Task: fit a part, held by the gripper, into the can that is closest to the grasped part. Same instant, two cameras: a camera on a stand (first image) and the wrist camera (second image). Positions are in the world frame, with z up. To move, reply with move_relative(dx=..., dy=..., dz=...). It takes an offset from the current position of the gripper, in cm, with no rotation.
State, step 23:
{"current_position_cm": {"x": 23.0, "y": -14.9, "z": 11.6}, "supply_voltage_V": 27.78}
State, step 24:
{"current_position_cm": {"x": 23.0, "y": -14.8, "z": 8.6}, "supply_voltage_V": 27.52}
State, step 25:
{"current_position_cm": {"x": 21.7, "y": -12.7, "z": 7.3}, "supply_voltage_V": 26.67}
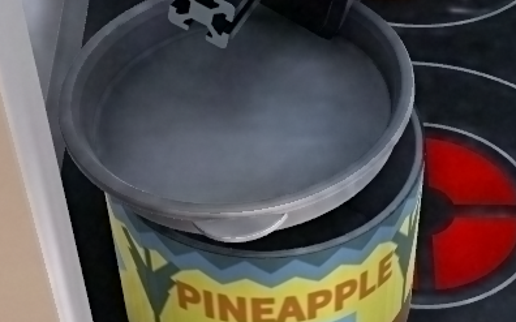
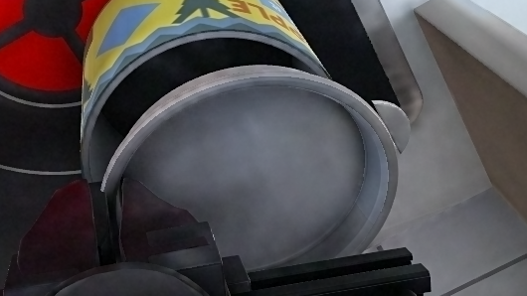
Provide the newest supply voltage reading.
26.67 V
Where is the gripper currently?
{"x": 21.7, "y": -12.7, "z": 7.3}
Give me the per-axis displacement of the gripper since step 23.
{"x": -1.3, "y": 2.2, "z": -4.3}
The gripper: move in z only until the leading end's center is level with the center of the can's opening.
move_relative(dx=0.0, dy=0.0, dz=-0.7)
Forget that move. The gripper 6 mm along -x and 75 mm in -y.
move_relative(dx=-0.6, dy=-7.5, dz=0.0)
